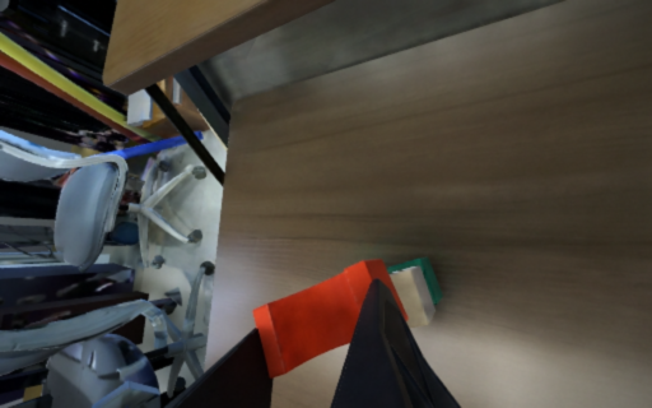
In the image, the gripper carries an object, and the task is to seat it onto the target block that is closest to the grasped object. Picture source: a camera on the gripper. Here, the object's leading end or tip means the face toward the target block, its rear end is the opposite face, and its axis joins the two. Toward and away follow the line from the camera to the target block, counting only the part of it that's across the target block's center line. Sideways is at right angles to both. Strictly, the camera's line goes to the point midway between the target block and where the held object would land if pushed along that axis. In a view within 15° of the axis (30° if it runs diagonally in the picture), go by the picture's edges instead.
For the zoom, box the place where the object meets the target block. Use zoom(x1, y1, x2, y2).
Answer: zoom(210, 148, 470, 408)
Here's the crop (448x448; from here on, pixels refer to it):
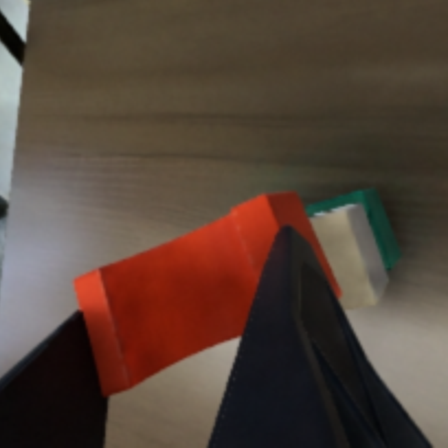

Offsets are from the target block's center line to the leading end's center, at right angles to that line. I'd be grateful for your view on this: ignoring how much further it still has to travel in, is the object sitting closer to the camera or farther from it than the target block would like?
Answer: farther

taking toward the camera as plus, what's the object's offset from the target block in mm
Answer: -1.8 mm

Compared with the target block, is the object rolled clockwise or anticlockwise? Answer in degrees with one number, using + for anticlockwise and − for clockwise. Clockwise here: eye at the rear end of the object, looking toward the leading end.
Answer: 7

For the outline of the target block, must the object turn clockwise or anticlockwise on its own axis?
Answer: clockwise
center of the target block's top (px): (271, 274)
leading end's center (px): (225, 276)
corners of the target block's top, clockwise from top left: (186, 248), (345, 207), (379, 307), (205, 334)
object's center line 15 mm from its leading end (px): (203, 286)
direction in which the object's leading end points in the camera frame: [0.44, 0.17, 0.88]
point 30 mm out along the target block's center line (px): (232, 295)
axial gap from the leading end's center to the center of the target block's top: 25.9 mm
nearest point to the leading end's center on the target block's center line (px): (238, 292)
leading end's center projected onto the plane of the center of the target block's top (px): (260, 261)
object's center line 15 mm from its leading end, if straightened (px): (200, 287)
